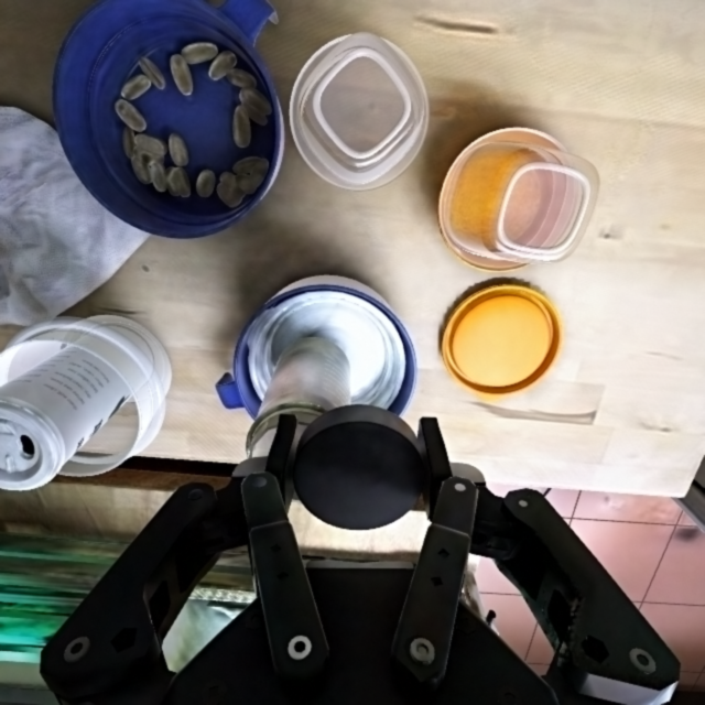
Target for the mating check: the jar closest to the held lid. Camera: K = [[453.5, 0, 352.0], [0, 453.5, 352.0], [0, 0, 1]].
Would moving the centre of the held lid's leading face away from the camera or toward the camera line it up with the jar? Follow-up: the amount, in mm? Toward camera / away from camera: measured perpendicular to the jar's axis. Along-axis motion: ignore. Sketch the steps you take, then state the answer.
Leading end at (358, 459), jar at (297, 463)
Gap along the axis ≈ 16.7 mm
Pushed straight on, it lands at (357, 436)
Its miss has a component of 31.2 px toward the camera
Scale that way ≈ 1.94 px/mm
Offset = 31.2 / 1.94 = 16.1 mm
Answer: 16.1 mm away
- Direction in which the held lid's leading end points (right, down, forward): [0.01, -0.37, 0.93]
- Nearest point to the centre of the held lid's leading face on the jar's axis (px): (292, 488)
